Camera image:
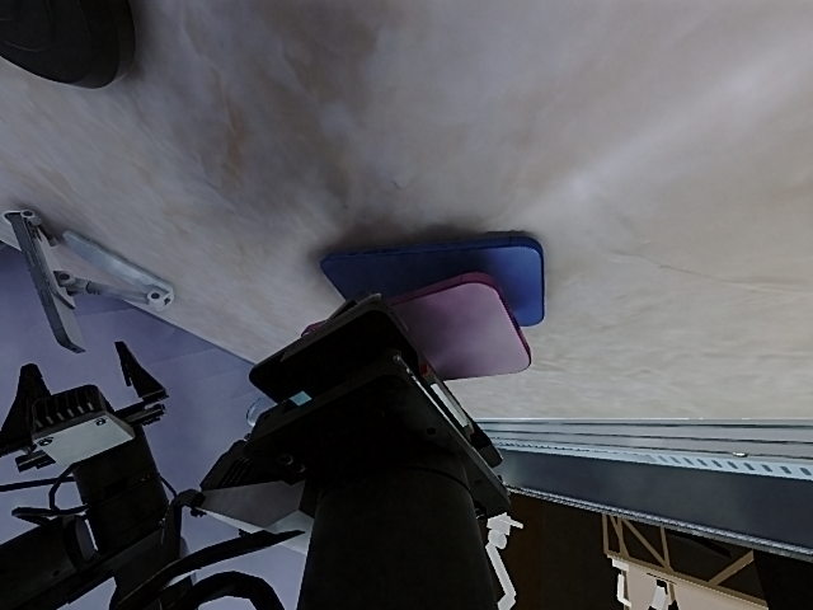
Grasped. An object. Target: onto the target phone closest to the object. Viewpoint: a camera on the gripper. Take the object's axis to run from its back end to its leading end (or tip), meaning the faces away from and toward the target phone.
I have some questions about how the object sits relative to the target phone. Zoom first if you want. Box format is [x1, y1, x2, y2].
[200, 160, 630, 590]
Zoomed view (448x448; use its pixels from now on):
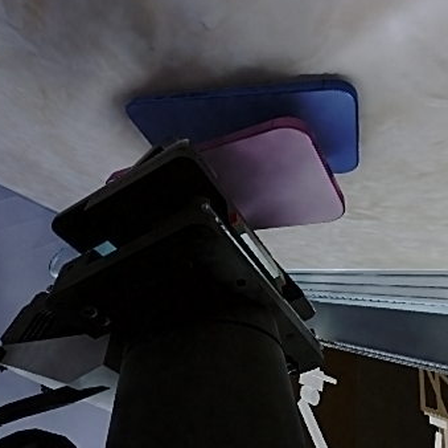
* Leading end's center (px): [212, 189]
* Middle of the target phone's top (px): [232, 138]
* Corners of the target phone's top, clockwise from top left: [116, 103], [357, 86], [358, 176], [166, 165]
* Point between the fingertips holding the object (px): [200, 185]
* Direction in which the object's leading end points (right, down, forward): [0.27, -0.65, 0.71]
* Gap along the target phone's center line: 31.1 mm
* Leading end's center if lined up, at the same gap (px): [218, 178]
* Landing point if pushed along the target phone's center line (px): [226, 151]
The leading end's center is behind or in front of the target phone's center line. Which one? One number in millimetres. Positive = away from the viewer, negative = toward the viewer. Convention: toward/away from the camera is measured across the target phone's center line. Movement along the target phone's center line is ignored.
16.7
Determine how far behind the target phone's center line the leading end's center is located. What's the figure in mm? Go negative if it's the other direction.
16.7
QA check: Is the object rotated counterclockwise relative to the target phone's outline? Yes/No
Yes
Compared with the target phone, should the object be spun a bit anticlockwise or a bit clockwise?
clockwise
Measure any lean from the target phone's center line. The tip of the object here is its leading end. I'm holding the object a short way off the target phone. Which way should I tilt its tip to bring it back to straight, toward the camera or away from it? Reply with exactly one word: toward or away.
toward
